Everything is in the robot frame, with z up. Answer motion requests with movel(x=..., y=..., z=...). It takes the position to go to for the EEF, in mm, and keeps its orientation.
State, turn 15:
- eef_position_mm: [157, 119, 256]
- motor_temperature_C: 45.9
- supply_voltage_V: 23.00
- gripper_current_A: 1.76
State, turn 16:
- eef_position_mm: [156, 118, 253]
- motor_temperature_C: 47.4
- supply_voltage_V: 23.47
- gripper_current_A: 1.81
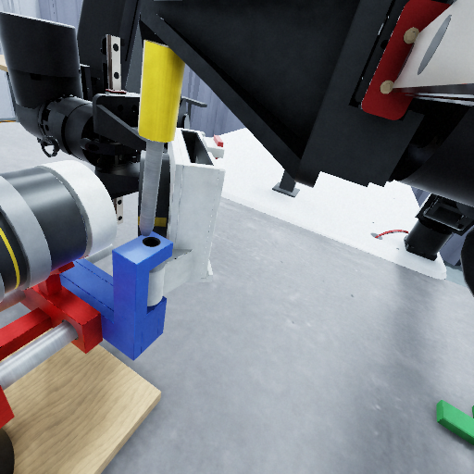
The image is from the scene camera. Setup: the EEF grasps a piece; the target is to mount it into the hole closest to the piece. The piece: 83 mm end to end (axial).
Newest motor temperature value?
47.4 C
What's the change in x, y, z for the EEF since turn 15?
[-1, -1, -3]
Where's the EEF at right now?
[156, 118, 253]
